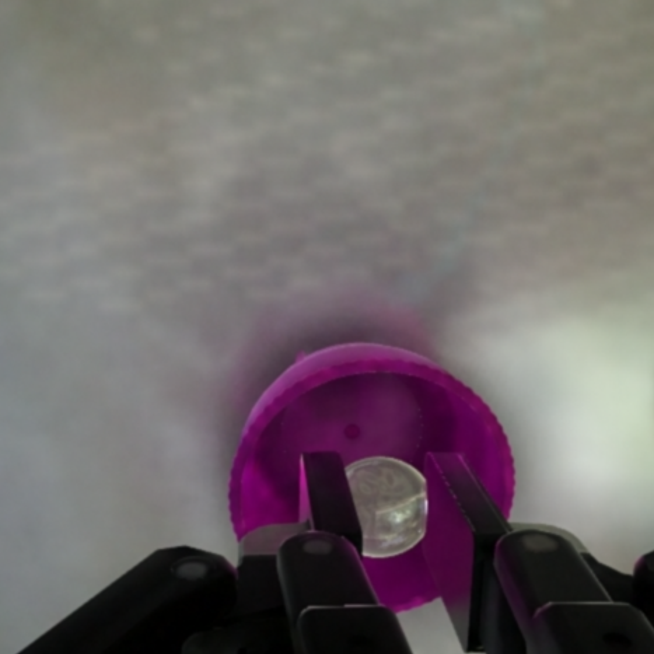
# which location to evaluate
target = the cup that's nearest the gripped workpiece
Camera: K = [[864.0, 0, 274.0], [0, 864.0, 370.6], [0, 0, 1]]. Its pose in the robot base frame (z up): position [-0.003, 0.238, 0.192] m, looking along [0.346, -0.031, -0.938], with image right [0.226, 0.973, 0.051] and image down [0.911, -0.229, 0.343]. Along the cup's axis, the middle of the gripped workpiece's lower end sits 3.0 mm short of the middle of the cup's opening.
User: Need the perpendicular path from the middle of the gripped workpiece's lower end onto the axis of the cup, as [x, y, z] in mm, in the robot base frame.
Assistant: [0.4, -0.4, 0.0]

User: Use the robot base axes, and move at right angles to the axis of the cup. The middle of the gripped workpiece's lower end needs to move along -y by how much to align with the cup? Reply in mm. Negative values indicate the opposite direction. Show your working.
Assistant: Move right ≈ -0.4 mm, along [-0.09, 1.00, 0.00]
Move farther from the camera ≈ 0.4 mm, along [1.00, 0.09, 0.00]
y: -0.4 × 1.0 + 0.4 × 0.09 = -0.4 mm
So: 0.4

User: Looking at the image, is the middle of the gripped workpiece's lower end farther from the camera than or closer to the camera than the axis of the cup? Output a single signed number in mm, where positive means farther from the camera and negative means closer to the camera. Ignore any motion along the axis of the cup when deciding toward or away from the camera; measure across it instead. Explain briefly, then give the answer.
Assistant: Leading end at (377, 502), cup at (373, 497)
Gap along the axis ≈ 3.0 mm
Pushed straight in, it lands at (374, 494)
Its miss has a component of 1.5 px closer to the camera
Scale that way ≈ 4.3 px/mm
Offset = 1.5 / 4.3 = 0.3 mm
So: -0.3

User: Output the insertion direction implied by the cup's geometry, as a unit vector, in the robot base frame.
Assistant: [0.00, 0.00, -1.00]

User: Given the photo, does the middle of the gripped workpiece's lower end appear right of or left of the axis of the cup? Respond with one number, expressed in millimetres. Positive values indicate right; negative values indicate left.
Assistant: 0.4
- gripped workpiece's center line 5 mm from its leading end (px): (381, 513)
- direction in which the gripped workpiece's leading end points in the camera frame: [-0.04, -0.28, 0.96]
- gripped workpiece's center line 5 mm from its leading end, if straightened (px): (381, 514)
